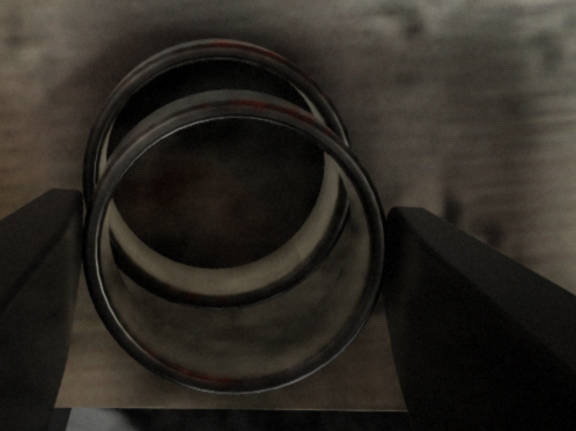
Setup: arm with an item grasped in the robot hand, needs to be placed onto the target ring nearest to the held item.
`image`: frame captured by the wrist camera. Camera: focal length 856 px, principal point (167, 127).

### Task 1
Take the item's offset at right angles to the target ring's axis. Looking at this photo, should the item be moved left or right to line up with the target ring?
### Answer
It should be moved left.
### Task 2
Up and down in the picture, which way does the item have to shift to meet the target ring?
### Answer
Up
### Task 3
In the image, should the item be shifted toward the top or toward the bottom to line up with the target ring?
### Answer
Toward the top
